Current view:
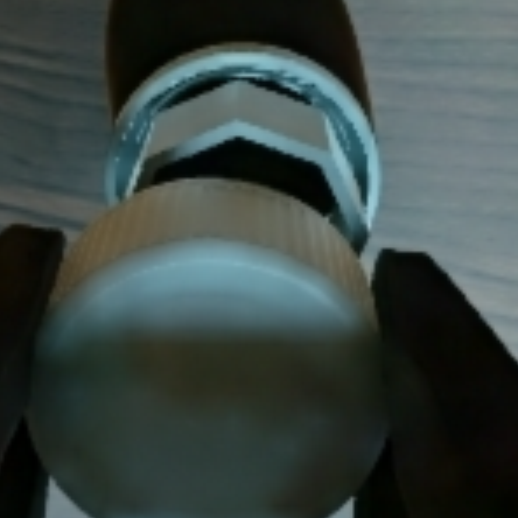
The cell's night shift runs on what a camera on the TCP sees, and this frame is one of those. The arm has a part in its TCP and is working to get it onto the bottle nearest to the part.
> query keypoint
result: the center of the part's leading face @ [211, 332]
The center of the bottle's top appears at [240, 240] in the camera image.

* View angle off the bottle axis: 26°
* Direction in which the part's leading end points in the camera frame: [0.02, -0.11, 0.99]
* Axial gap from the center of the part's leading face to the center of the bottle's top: 9 mm
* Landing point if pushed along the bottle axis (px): [214, 287]
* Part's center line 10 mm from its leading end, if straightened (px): [207, 394]
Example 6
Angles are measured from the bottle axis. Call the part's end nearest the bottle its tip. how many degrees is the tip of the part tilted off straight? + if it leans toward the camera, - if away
-7°
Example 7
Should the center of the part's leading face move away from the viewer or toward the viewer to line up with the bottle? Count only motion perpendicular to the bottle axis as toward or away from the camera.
Toward
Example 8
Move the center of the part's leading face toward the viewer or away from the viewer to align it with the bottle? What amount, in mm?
5 mm toward
